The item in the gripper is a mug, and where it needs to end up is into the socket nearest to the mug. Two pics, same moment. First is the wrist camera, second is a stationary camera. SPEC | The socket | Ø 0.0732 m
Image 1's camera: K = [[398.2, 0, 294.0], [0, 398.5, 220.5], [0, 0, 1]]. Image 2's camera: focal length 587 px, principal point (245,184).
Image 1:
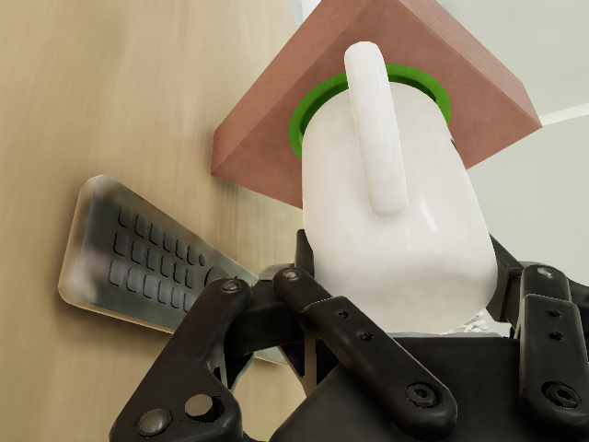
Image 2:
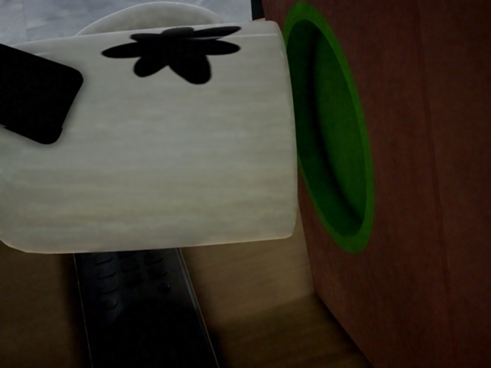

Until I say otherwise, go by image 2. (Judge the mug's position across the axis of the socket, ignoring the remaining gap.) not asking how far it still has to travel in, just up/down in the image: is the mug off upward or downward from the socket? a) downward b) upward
b
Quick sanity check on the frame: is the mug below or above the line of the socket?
Above
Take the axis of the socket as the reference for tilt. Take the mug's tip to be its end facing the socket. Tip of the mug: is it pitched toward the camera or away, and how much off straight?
Toward, 6.6°
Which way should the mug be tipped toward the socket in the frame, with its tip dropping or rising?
rising
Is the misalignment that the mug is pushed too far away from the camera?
Yes
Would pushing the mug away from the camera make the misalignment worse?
Yes
